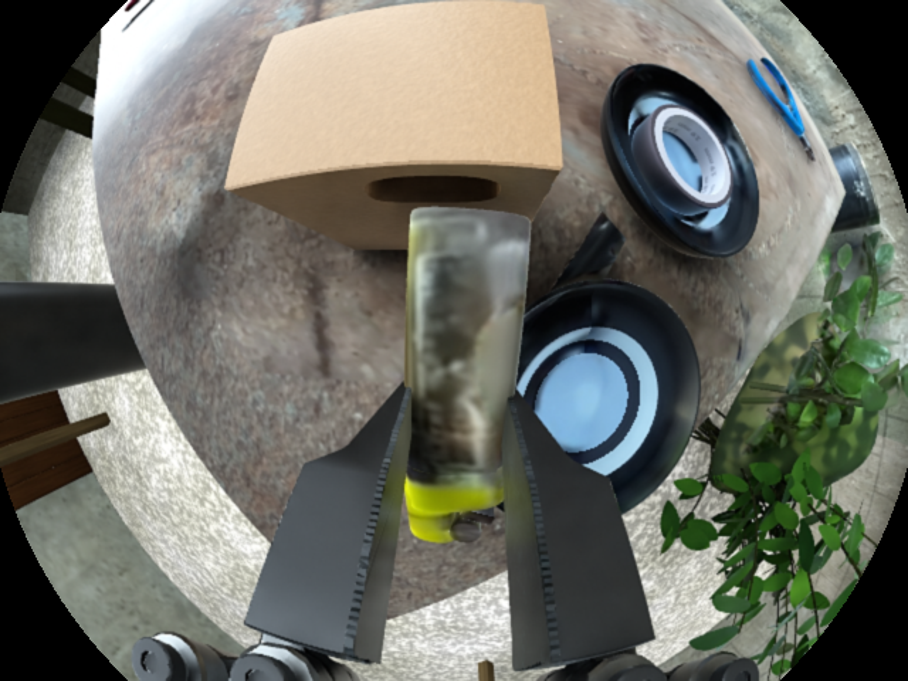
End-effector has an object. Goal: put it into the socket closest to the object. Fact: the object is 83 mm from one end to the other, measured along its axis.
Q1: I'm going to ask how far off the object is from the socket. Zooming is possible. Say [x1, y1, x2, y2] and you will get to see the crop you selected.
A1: [180, 80, 730, 630]
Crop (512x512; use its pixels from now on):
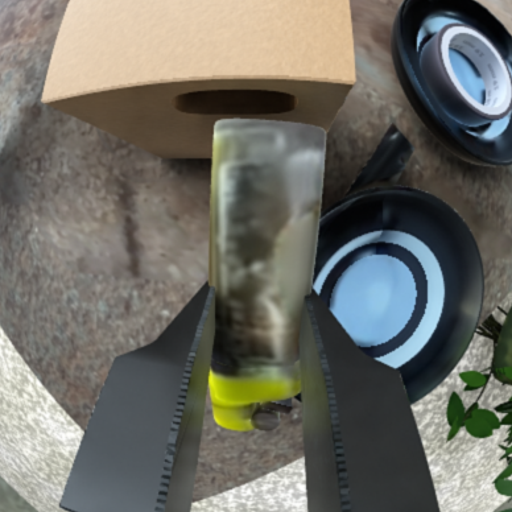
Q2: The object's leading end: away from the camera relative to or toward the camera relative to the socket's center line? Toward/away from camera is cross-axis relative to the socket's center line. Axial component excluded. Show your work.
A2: Leading end at [269, 122], socket at [233, 103]
Gap along the axis ≈ 3.5 mm
Pushed straight in, it lands at [269, 107]
Its miss has a component of 2.5 px away from the camera
Scale that way ≈ 1.6 px/mm
Offset = 2.5 / 1.6 = 1.6 mm
Answer: Away
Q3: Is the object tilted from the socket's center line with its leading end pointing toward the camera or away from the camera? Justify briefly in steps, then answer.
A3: Leading end at [269, 122]
50 mm back along its center line: [258, 331]
If it were straight, that would be at [258, 345]
The difference has a component of 11.8 px away from the camera
At about 1.61 px/mm, that's 11.8 / 1.61 = 7.3 mm
Its tail end leans asin(7.3 / 50) = 8° that way, so its leading end points toward the camera
Answer: Toward
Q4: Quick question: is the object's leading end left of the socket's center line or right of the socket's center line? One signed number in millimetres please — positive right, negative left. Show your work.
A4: Leading end at [269, 122], socket at [233, 103]
Gap along the axis ≈ 3.5 mm
Pushed straight in, it lands at [269, 107]
Its miss has a component of 36.7 px right
Scale that way ≈ 4.59 px/mm
Offset = 36.7 / 4.59 = 8.0 mm
Answer: +8.0
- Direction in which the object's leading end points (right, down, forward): [0.05, -0.97, -0.23]
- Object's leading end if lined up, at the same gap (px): [232, 118]
